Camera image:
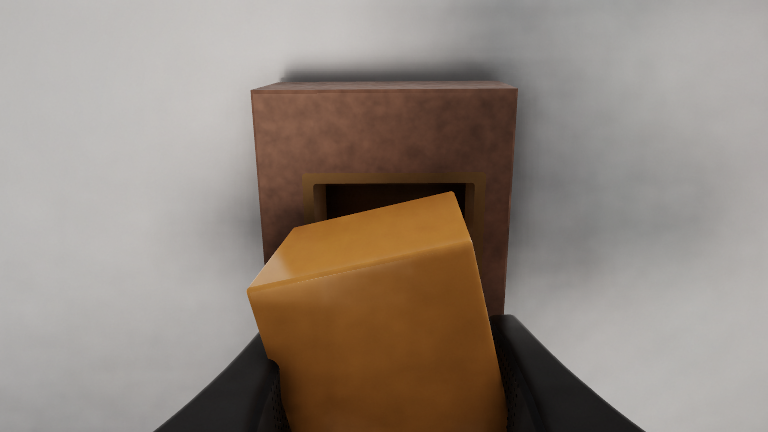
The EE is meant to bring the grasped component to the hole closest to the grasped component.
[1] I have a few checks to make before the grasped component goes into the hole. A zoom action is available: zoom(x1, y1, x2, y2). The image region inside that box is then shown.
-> zoom(250, 110, 560, 420)
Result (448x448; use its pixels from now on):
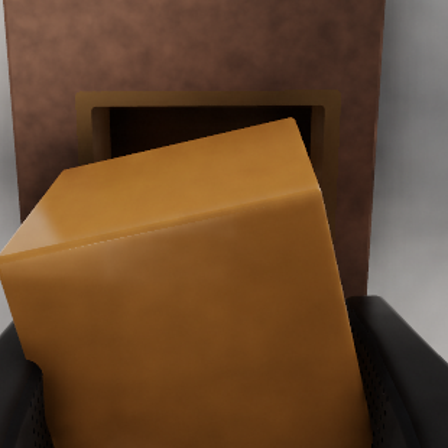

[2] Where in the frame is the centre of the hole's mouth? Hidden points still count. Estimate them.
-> (207, 214)

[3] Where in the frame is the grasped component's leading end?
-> (203, 252)

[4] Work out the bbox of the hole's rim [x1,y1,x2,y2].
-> [90, 105, 325, 316]

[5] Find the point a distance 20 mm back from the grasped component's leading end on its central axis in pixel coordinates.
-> (198, 303)

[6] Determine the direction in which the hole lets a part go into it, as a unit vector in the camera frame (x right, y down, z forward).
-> [0.04, -0.30, 0.95]

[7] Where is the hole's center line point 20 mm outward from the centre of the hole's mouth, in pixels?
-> (204, 262)

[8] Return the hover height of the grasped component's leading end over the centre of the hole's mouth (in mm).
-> 9.4

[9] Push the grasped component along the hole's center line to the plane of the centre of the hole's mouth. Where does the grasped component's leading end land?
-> (204, 231)

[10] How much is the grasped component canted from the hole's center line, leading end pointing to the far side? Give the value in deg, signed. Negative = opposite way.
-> 3

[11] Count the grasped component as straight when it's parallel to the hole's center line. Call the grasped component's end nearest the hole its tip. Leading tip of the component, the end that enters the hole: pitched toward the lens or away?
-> Away

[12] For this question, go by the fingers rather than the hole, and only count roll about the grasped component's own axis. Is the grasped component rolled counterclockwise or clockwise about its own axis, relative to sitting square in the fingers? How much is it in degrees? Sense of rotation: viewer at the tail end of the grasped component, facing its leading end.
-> 14° counterclockwise

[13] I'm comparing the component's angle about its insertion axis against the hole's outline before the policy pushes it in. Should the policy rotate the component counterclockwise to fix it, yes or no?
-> No.

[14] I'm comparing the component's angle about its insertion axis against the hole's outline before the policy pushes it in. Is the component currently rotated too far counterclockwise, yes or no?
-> Yes.

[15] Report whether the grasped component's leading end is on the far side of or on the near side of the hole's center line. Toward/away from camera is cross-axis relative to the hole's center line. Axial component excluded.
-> Far side

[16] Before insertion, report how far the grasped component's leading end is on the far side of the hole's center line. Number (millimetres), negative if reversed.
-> 3.3
